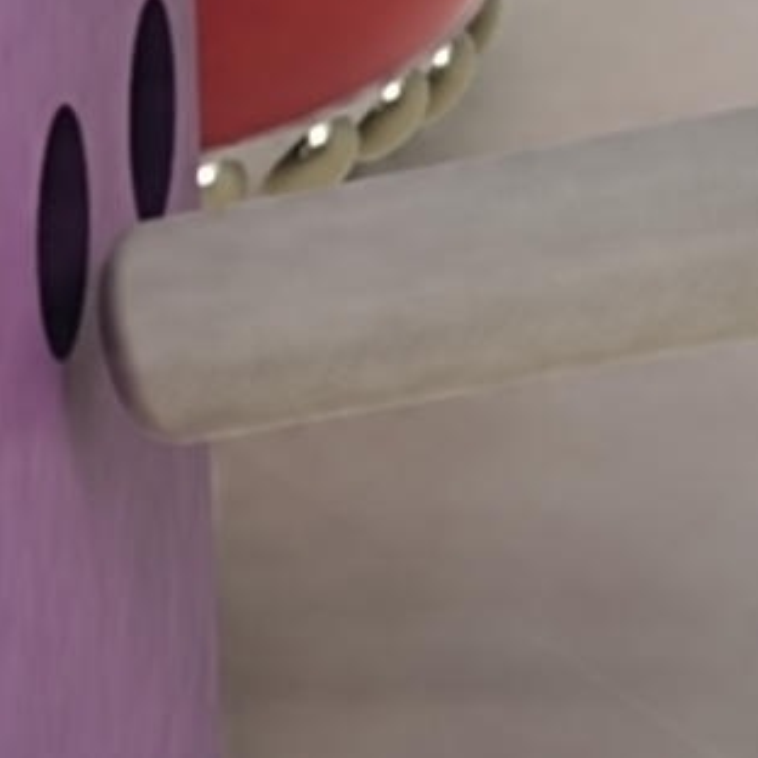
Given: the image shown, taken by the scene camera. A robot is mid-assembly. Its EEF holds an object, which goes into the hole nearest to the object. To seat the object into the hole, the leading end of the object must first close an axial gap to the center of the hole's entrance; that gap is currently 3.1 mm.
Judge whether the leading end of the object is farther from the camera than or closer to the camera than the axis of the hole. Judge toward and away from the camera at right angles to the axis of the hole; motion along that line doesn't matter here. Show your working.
Leading end at x=123, y=339, hole at x=63, y=232
Gap along the axis ≈ 3.1 mm
Pushed straight in, it lands at x=73, y=338
Its miss has a component of 12.4 px farther from the camera
Scale that way ≈ 3.36 px/mm
Offset = 12.4 / 3.36 = 3.7 mm
Answer: farther
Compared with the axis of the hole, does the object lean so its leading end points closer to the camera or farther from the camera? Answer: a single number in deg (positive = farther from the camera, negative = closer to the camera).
6
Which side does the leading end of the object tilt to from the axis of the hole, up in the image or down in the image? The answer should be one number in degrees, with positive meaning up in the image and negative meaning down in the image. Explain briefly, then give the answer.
Leading end at x=123, y=339
30 mm back along its center line: x=594, y=252
If it were straight, that would be at x=612, y=350
The difference has a component of 97.7 px up in the image
At about 16.69 px/mm, that's 97.7 / 16.69 = 5.9 mm
Its tail end leans asin(5.9 / 30) = 11° that way, so its leading end points down in the image
Answer: -11
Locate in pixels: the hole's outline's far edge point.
x=89, y=234
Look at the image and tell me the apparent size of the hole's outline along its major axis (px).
258 px
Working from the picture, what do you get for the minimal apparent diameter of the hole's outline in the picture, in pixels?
53 px
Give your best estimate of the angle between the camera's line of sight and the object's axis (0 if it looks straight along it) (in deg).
73 deg
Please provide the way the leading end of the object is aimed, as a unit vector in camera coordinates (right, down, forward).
[-0.95, 0.17, 0.27]
